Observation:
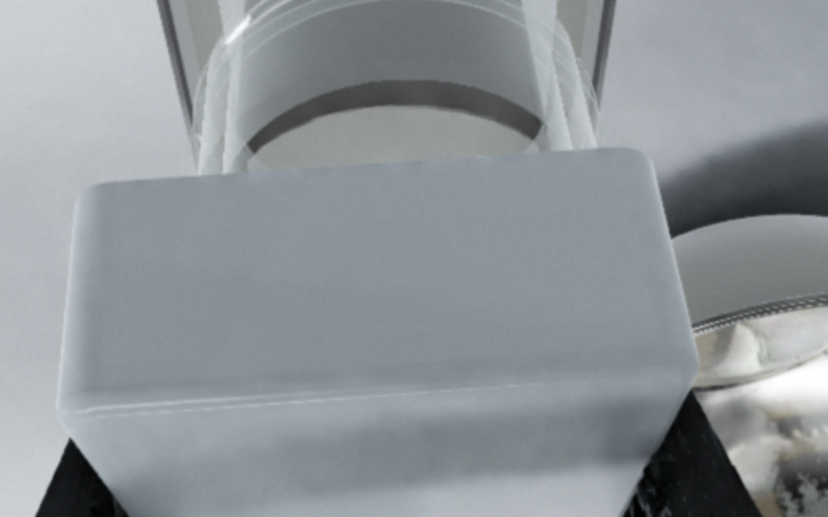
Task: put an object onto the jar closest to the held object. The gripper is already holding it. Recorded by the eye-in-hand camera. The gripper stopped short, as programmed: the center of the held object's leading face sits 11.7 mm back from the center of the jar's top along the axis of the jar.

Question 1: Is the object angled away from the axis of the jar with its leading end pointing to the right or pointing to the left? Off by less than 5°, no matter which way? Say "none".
none
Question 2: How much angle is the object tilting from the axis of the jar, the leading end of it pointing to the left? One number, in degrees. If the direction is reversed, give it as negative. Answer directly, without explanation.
1
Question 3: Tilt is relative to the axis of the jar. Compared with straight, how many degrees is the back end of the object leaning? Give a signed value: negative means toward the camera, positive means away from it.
+10°
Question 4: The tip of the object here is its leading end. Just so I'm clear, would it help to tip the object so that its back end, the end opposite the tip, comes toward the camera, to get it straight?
Yes
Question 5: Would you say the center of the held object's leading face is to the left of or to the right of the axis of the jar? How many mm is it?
left, 3.9 mm
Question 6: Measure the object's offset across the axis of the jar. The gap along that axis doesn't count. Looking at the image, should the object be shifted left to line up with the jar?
No
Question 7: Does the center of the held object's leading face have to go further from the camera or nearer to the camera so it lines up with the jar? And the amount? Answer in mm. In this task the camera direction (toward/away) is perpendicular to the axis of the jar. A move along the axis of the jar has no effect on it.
nearer, 2.5 mm
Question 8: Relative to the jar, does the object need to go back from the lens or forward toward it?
Forward toward the lens, 2.5 mm.
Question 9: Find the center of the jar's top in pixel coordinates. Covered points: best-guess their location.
(401, 216)
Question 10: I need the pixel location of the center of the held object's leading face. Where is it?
(374, 303)
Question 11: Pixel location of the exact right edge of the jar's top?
(603, 205)
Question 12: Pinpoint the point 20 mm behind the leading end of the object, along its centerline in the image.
(385, 458)
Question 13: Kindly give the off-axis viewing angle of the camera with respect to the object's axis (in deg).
62°
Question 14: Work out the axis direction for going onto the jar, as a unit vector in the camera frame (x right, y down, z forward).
[-0.05, -0.76, 0.65]
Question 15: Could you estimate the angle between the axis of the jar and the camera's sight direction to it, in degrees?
48°
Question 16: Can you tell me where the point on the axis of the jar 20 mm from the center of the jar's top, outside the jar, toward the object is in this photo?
(410, 344)
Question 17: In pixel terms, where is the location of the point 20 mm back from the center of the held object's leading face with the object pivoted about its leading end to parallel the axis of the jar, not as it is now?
(381, 445)
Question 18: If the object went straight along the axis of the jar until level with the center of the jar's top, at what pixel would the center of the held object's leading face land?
(371, 231)
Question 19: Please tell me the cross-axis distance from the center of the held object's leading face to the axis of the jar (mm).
4.7 mm
